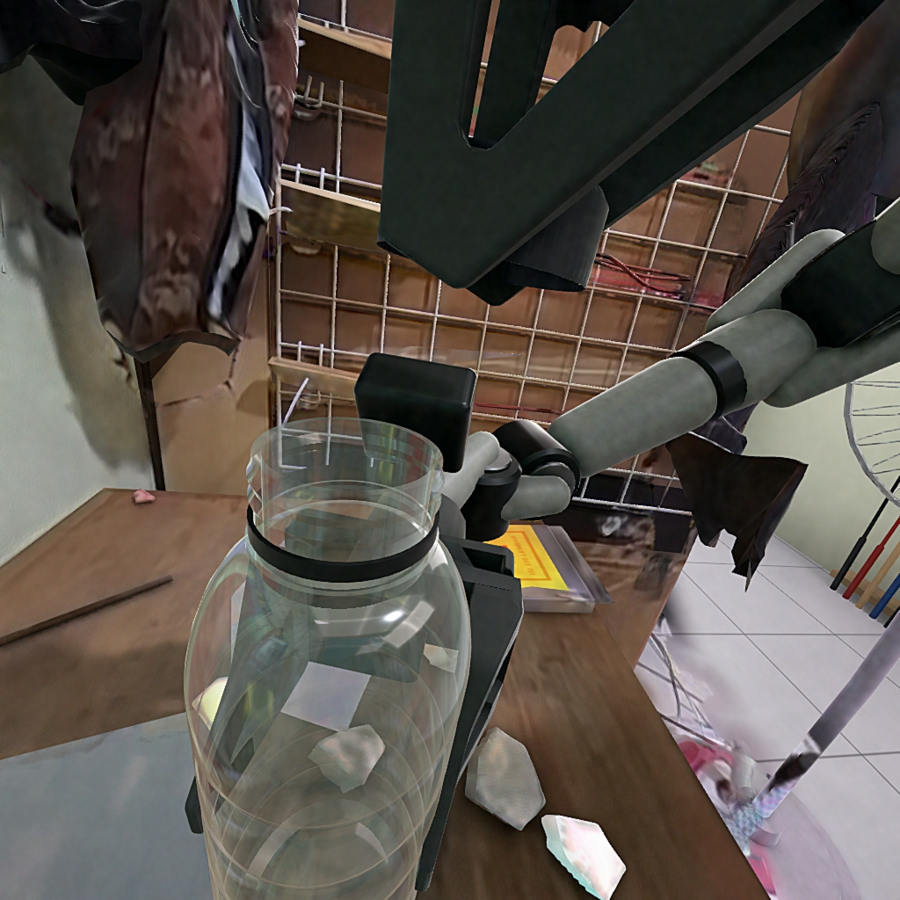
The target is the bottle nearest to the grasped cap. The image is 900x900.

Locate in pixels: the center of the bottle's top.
(352, 448)

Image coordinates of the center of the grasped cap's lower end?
(480, 269)

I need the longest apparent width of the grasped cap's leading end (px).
215 px

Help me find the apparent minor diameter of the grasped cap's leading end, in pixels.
23 px

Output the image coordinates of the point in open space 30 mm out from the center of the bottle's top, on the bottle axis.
(363, 288)

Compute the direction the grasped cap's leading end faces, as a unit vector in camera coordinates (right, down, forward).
[-0.20, 0.92, 0.32]

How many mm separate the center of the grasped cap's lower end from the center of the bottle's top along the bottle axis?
36.2 mm

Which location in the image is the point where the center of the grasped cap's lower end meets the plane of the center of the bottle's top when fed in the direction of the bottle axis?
(451, 447)

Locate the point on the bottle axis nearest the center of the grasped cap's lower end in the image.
(366, 248)

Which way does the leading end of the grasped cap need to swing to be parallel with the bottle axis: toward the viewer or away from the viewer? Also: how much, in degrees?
away, 3 degrees

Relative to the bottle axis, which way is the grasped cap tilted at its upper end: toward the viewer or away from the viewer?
away

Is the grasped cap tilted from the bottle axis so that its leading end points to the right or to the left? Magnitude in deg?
left, 3 degrees

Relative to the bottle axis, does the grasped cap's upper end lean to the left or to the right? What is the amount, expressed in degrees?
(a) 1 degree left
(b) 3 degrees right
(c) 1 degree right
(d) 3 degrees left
b

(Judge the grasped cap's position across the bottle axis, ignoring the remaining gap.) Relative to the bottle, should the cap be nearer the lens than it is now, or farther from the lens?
Nearer

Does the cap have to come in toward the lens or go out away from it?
in
